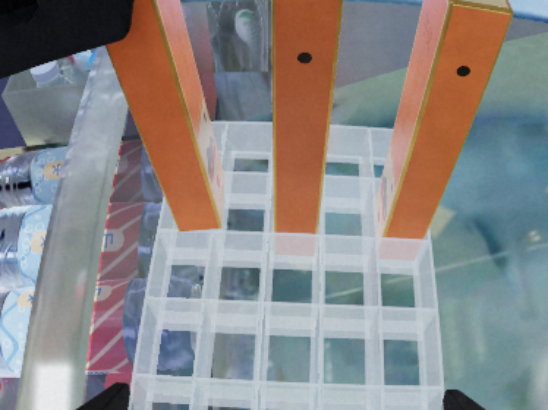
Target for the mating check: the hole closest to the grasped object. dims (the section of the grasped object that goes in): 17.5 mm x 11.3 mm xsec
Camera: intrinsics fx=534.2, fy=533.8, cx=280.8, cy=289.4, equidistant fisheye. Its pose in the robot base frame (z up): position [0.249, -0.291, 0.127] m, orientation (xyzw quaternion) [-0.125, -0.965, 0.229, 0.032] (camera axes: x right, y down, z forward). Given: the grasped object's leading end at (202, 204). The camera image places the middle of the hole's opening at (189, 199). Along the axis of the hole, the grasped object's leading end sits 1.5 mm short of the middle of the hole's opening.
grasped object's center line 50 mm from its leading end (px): (150, 43)
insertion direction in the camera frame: [0.00, 0.45, 0.89]
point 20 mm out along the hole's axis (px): (178, 149)
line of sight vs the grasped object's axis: 42°
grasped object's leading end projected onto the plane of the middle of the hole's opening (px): (203, 207)
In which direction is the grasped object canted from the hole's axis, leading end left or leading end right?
right
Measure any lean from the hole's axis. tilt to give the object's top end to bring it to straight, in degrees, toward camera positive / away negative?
+5°
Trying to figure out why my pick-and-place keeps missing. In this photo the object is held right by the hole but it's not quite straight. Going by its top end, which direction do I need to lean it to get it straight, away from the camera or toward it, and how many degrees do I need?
Toward the camera, 5°
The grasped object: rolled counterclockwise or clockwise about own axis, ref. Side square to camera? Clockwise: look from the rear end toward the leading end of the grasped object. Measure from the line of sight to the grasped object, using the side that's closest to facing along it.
clockwise
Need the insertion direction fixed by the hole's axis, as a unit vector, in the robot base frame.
[0.00, 0.00, -1.00]
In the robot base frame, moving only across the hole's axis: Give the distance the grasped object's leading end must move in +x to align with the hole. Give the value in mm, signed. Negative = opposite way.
3
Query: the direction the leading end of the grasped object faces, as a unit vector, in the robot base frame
[-0.08, 0.08, -0.99]
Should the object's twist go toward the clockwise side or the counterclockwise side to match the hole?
clockwise
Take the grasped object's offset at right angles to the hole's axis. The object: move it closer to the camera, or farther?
Farther
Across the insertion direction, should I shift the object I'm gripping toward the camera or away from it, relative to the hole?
I should shift it away from the camera.
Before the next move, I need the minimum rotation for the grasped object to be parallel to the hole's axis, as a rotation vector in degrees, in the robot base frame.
[-5, -5, 0]
